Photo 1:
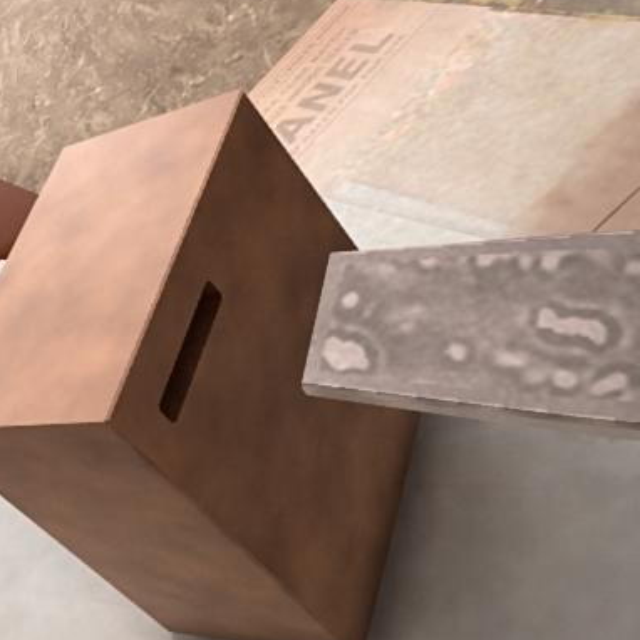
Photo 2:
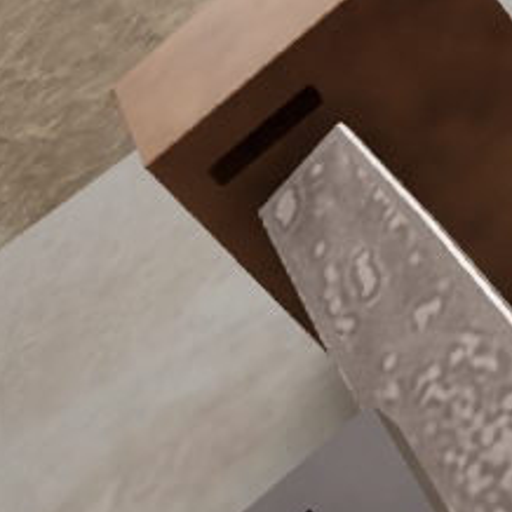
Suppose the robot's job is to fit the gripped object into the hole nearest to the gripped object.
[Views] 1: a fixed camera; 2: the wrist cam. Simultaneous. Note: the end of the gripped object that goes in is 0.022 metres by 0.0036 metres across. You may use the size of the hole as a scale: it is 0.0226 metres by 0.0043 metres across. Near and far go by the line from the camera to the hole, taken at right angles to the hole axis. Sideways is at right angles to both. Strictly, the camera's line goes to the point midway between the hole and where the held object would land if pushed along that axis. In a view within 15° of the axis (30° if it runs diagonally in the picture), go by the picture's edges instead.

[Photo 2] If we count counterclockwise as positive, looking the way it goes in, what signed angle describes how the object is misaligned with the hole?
10°
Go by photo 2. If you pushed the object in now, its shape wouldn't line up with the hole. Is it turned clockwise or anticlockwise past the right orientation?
It's turned anticlockwise past it.
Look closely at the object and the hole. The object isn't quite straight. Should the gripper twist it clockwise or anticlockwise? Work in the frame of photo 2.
clockwise
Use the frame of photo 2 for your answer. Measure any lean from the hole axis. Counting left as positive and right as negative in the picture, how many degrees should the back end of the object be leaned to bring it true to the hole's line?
3°
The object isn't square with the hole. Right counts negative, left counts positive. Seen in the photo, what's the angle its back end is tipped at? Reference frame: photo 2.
-3°
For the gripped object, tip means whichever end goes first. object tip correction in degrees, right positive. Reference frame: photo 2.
3
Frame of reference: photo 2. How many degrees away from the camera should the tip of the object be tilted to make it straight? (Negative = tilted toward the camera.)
13°
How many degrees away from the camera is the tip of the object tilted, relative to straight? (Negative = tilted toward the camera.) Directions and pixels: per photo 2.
-13°
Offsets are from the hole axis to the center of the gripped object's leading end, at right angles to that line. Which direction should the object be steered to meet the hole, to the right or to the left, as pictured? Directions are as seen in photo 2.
It should be steered to the left.
